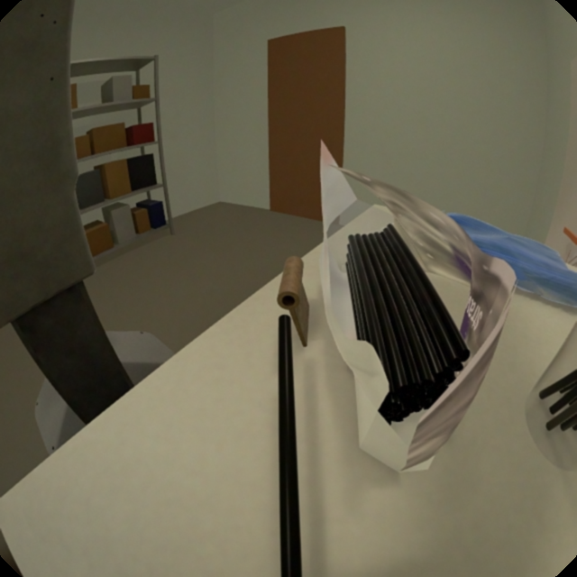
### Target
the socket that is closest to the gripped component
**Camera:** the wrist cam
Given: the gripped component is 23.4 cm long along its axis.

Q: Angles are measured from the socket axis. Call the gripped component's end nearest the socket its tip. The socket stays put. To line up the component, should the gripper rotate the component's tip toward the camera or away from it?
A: Rotate the tip 4.3° away from the camera.
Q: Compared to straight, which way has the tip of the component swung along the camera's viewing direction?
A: Toward the camera
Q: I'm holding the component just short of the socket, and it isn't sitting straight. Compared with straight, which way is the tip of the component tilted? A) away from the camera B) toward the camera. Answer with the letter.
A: B
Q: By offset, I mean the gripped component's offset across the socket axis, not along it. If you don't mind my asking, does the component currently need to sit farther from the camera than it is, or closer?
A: farther
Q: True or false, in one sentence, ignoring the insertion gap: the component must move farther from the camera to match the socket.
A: True, it must move farther from the camera.
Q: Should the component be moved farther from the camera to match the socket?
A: Yes
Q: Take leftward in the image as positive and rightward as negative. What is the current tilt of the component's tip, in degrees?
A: 7.5°
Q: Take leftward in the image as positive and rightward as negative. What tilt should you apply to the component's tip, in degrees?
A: -7.5°
